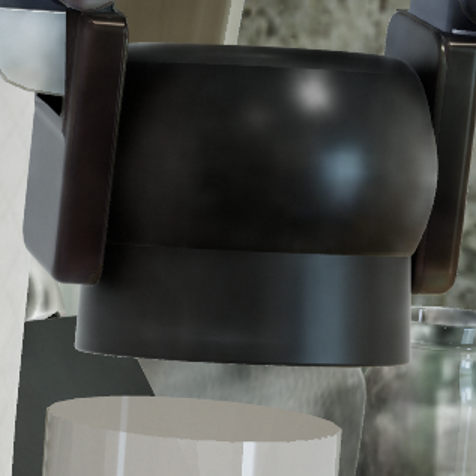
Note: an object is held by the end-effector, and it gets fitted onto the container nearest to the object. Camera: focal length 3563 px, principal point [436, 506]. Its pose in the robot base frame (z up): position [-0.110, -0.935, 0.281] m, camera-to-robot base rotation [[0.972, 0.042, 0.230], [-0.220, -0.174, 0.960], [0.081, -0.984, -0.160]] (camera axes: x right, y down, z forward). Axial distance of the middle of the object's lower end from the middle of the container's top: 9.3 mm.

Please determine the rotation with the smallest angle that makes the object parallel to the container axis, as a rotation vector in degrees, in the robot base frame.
[5, 1, 0]
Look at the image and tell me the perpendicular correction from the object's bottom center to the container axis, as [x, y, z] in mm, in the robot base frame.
[-6.1, 1.2, 0.0]
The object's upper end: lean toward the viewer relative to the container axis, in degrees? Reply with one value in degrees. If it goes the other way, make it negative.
-4
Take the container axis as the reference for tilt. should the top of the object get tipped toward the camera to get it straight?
yes
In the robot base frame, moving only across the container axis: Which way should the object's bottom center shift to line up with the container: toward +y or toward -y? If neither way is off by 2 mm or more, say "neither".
neither
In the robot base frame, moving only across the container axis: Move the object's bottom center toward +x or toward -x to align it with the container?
-x
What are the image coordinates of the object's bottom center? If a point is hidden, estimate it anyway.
[243, 356]
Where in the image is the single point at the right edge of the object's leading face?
[410, 363]
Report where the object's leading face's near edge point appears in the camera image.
[243, 364]
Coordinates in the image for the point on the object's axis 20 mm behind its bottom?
[248, 215]
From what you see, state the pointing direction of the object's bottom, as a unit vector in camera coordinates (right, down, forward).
[-0.05, 1.00, 0.09]
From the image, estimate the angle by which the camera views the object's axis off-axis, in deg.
87
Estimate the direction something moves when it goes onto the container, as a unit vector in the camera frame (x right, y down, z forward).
[-0.08, 0.98, 0.16]
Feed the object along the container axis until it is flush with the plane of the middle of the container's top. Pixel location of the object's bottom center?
[238, 421]
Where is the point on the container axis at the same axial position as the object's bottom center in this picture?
[199, 353]
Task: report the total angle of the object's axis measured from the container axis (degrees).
5
